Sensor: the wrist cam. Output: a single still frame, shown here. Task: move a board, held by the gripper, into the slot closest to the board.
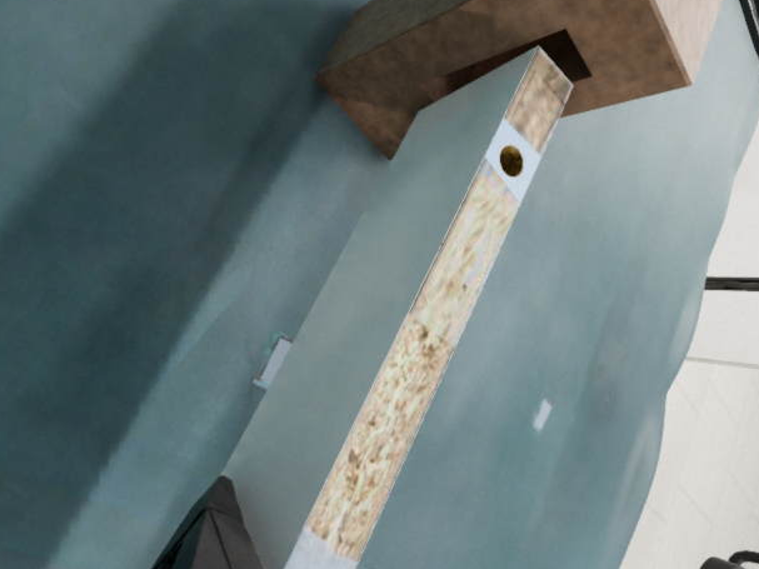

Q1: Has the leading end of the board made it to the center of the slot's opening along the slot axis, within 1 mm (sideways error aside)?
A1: no
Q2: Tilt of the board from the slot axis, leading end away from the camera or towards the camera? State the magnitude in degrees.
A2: towards, 1°
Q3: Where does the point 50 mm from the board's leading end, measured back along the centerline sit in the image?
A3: [423, 225]
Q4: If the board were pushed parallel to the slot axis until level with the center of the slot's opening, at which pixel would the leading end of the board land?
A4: [494, 84]
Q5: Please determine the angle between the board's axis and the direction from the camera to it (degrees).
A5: 49°
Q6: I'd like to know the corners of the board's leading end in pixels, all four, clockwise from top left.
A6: [418, 111], [538, 45], [573, 85], [448, 140]
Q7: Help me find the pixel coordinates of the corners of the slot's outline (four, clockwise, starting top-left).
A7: [420, 84], [565, 28], [592, 76], [447, 119]
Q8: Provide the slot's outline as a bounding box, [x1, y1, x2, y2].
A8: [420, 28, 592, 119]
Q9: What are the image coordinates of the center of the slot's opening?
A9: [497, 80]
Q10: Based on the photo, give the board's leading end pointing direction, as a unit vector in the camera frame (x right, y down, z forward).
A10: [0.46, -0.85, 0.26]
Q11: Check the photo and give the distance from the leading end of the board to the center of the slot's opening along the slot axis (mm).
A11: 6.9 mm
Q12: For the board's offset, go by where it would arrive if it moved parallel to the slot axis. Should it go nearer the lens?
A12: Yes
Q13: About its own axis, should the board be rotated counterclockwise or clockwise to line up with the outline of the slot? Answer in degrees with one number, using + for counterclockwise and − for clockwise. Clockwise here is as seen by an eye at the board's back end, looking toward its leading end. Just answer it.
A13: -9
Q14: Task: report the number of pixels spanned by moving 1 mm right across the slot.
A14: 3.1
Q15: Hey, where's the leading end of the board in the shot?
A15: [487, 99]
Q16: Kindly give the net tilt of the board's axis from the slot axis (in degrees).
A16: 1°
